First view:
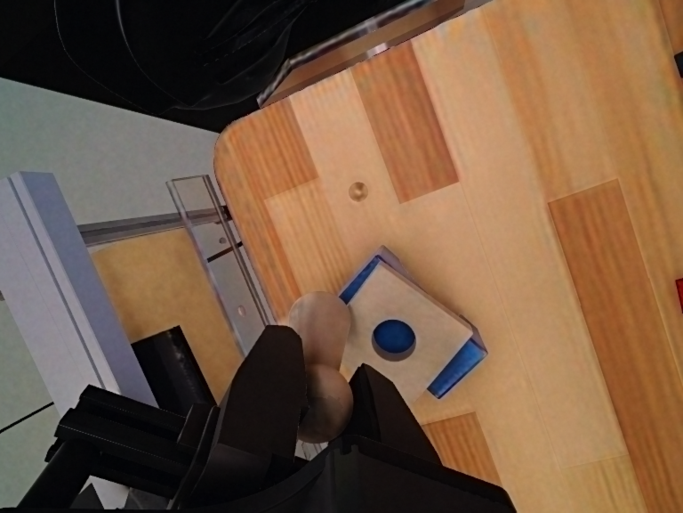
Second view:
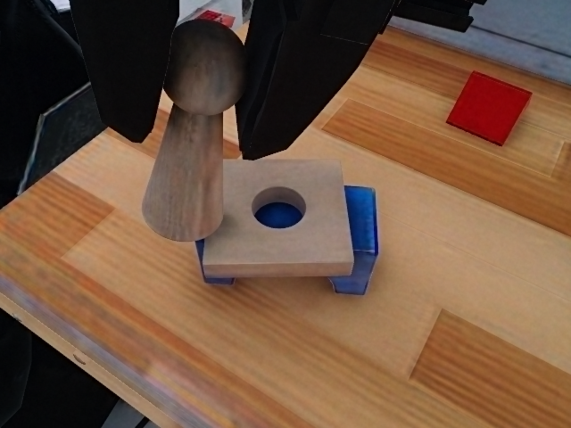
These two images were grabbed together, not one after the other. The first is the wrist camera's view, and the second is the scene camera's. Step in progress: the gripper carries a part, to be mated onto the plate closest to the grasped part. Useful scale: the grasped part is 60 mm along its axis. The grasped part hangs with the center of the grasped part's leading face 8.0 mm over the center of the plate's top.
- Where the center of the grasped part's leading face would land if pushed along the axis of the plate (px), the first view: [324, 313]
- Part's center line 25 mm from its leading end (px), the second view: [192, 150]
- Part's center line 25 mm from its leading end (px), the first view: [318, 353]
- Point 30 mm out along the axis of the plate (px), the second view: [278, 136]
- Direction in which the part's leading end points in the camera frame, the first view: [-0.03, -0.30, 0.95]
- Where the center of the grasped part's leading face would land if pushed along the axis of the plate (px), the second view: [187, 226]
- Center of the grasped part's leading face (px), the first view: [319, 319]
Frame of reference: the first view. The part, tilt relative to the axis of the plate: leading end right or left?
Left
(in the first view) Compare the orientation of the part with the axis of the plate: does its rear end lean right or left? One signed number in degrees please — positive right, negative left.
13
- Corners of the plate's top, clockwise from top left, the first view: [378, 263], [475, 333], [406, 413], [316, 346]
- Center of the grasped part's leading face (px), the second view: [183, 210]
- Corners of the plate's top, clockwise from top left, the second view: [212, 158], [341, 158], [355, 262], [201, 263]
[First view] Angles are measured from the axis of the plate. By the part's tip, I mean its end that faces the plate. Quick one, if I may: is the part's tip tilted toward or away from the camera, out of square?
Toward
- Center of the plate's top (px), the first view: [393, 340]
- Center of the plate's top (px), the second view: [277, 206]
